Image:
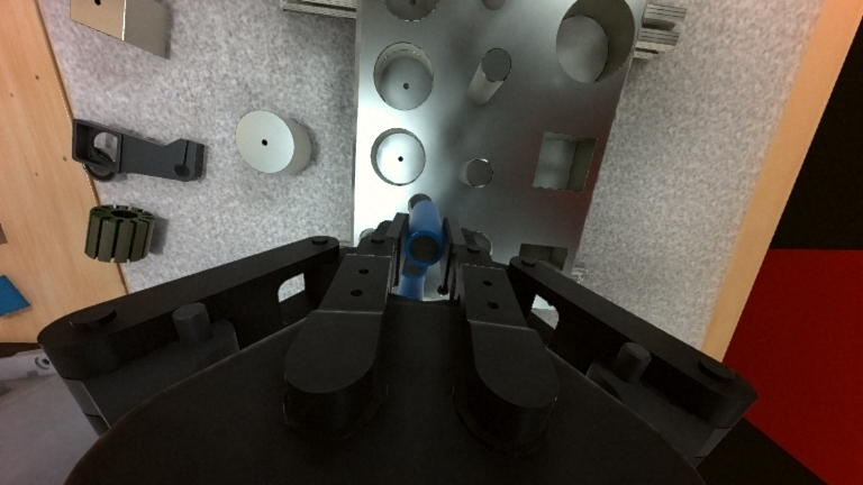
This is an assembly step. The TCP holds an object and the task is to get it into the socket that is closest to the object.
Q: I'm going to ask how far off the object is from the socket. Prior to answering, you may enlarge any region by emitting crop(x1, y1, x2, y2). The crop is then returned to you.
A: crop(370, 150, 490, 270)
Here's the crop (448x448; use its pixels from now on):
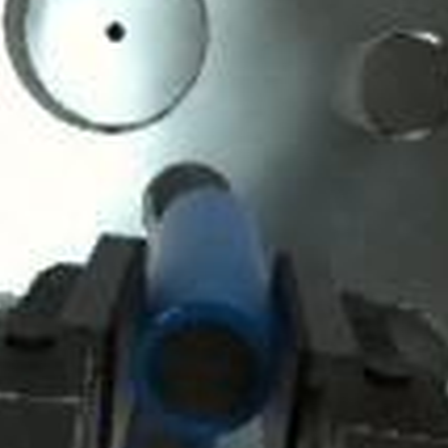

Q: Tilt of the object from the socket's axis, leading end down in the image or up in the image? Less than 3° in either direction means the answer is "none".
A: Up

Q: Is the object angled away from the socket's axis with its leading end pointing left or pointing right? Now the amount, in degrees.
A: Left, 1°

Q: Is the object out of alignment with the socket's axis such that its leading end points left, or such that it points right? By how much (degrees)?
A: Left, 1°

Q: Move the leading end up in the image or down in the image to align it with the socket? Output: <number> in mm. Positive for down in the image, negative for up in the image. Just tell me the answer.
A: -2.0

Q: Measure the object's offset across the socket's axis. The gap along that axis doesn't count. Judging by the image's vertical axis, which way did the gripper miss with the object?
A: Down
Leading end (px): (208, 235)
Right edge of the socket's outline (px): (235, 210)
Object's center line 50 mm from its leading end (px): (205, 332)

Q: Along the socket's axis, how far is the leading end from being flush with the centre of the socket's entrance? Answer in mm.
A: Hard to tell when looking along the axis: about 5 to 25 mm. A look from the side would help.
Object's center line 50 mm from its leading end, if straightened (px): (201, 295)
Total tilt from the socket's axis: 6°
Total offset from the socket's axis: 4.7 mm
